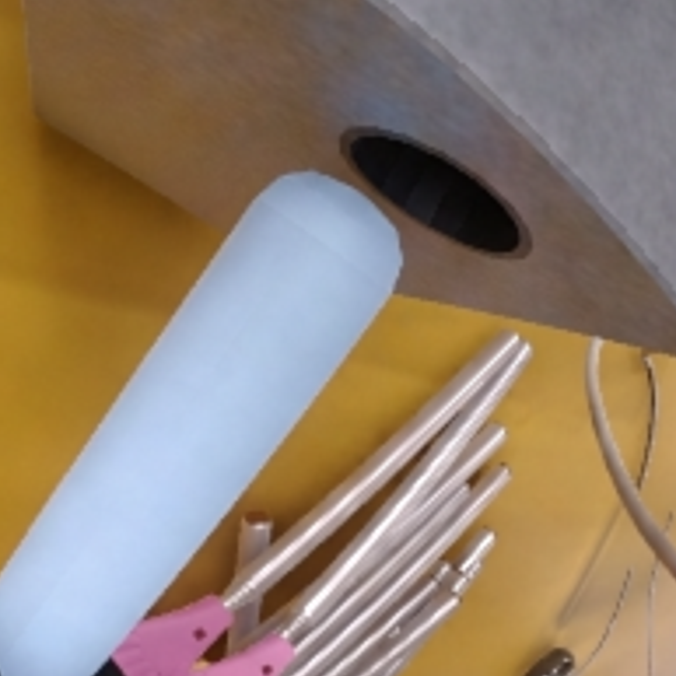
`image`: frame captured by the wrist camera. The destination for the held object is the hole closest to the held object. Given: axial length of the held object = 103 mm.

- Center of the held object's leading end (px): (359, 195)
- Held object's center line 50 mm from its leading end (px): (44, 629)
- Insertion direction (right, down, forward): [0.52, -0.85, -0.08]
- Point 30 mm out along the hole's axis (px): (245, 506)
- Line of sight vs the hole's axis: 70°
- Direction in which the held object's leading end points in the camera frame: [0.56, -0.79, -0.24]
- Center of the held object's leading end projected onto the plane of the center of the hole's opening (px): (380, 159)
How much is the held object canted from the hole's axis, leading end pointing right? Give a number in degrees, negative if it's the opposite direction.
5
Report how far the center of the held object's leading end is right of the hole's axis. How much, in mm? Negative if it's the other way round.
-5.4
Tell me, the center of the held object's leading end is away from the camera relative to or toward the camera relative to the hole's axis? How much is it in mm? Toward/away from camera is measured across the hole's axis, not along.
Toward, 1.1 mm
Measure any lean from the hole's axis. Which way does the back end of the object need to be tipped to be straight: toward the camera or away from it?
The back end needs to be tipped toward the camera.
